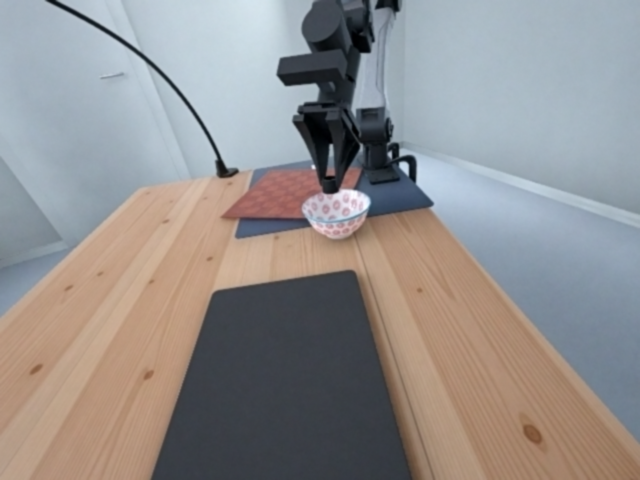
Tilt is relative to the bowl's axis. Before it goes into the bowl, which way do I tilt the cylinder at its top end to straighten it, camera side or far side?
Camera side

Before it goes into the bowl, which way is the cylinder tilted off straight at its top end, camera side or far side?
Far side

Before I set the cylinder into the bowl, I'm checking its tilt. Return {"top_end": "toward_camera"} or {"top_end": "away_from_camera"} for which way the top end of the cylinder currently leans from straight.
{"top_end": "away_from_camera"}

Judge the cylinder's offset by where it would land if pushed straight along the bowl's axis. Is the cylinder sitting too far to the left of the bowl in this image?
Yes
